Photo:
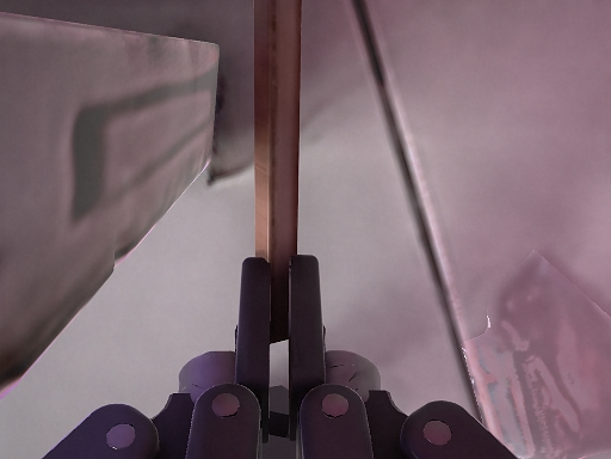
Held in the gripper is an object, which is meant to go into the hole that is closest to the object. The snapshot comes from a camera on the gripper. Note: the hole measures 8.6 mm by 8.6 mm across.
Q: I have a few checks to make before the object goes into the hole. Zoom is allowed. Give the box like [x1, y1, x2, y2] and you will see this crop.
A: [90, 99, 450, 459]
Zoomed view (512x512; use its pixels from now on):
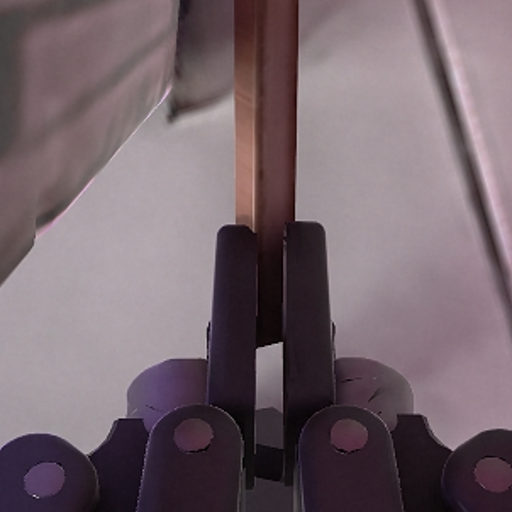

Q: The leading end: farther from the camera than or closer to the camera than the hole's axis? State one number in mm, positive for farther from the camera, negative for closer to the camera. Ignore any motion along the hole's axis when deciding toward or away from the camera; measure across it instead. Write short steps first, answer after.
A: Leading end at (264, 335), hole at (265, 462)
Gap along the axis ≈ 32.7 mm
Pushed straight in, it lands at (230, 467)
Its miss has a component of 14.2 px closer to the camera
Scale that way ≈ 3.89 px/mm
Offset = 14.2 / 3.89 = 3.7 mm
Answer: -3.7

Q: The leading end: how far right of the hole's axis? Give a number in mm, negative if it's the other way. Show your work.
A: Leading end at (264, 335), hole at (265, 462)
Gap along the axis ≈ 32.7 mm
Pushed straight in, it lands at (230, 467)
Its miss has a component of 32.2 px left
Scale that way ≈ 5.21 px/mm
Offset = 32.2 / 5.21 = 6.2 mm
Answer: -6.2

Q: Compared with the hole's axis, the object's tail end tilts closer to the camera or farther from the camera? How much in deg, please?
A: 8° farther

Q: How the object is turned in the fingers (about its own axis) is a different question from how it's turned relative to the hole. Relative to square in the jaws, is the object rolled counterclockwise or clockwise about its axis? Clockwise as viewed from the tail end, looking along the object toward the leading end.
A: counterclockwise

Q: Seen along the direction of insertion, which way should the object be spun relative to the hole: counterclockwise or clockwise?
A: It should be spun clockwise.

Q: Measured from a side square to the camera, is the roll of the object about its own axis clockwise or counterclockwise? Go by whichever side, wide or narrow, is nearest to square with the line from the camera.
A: counterclockwise

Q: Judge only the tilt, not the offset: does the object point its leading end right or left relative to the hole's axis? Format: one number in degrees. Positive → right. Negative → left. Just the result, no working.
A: +13

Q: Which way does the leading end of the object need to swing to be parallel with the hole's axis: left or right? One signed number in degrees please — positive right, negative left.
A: -13
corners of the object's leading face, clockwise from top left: (234, 330), (274, 320), (294, 340), (253, 351)
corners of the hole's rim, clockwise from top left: (245, 441), (288, 450), (285, 483), (240, 474)
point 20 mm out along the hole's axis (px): (286, 385)
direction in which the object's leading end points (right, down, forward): [-0.02, 0.93, 0.36]
